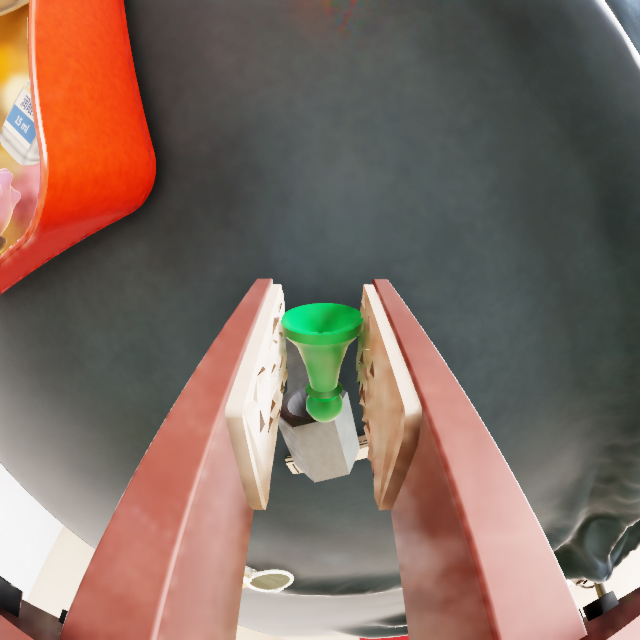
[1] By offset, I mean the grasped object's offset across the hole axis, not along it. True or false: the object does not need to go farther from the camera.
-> False

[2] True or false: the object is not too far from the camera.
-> True

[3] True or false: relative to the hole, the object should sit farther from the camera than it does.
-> True

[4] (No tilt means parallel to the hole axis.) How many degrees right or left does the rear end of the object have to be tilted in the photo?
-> 11° left.

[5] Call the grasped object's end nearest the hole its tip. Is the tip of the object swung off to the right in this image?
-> No.

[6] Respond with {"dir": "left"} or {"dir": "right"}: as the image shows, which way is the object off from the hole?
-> {"dir": "right"}

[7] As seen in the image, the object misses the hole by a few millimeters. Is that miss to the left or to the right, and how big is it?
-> To the right, 2.5 mm
